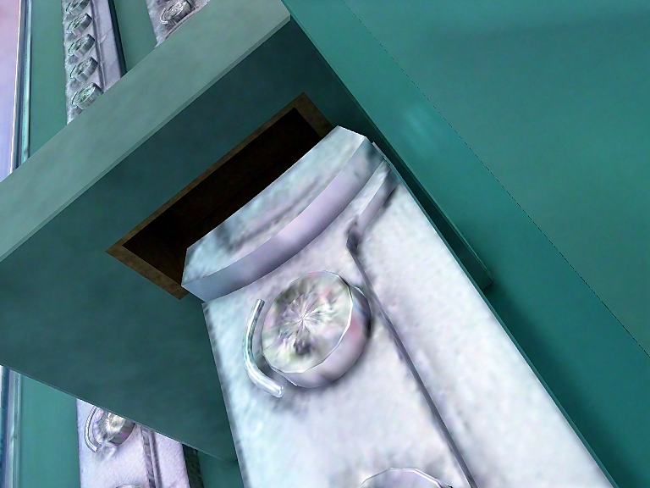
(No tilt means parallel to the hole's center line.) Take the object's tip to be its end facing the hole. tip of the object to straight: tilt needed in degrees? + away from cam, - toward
-2°

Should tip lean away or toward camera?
toward

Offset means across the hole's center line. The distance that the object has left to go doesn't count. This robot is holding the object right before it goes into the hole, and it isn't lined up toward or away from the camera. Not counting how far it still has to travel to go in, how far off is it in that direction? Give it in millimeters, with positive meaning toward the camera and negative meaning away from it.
+8.9 mm

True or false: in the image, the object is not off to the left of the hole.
True

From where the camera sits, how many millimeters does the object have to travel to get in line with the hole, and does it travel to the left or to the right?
7.9 mm, to the left

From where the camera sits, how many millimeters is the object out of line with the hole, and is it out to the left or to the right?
7.9 mm, to the right
